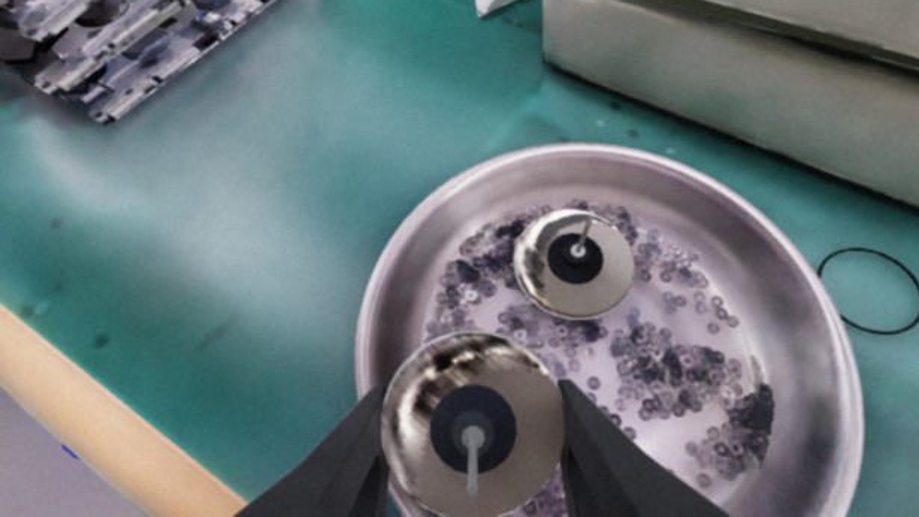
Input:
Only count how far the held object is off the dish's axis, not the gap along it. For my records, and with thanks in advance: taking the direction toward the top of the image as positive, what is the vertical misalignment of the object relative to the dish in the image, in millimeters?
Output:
-25.0 mm

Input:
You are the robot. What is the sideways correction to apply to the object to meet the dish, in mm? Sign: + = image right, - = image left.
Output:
+34.1 mm

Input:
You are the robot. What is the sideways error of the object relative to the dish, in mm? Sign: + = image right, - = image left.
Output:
-34.1 mm

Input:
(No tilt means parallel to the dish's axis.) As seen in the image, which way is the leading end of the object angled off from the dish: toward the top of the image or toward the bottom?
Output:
top

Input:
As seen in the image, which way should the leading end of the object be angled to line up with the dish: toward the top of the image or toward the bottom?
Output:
bottom

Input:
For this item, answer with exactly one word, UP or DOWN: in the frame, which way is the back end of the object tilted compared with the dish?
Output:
DOWN
